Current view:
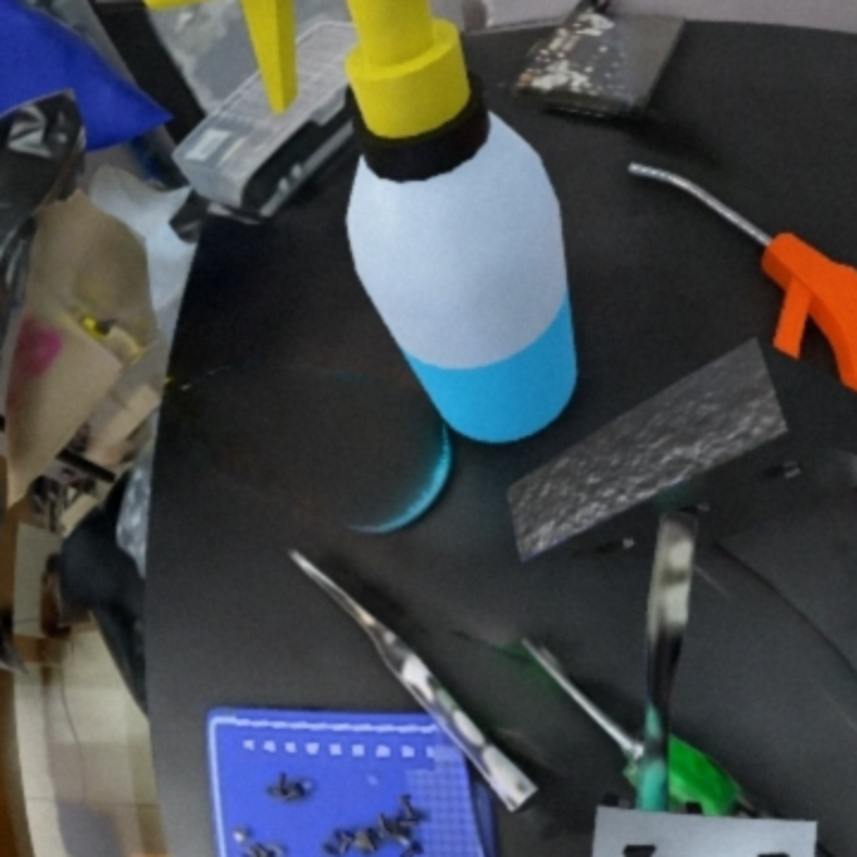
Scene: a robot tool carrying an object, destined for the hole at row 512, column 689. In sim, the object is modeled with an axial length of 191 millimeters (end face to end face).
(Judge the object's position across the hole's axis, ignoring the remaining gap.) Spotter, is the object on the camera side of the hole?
Yes
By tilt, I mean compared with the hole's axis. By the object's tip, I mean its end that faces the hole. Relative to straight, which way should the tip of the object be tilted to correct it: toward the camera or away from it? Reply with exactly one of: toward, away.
toward
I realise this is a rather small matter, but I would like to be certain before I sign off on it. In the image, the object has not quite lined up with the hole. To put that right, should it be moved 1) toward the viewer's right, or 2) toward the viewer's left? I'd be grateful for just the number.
1
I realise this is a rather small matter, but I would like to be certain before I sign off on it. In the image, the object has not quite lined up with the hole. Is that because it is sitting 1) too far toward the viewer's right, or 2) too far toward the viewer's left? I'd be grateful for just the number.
2
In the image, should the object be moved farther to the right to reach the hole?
Yes
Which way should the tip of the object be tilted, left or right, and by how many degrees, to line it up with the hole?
Left, 21 degrees
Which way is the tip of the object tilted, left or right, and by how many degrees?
Right, 21 degrees
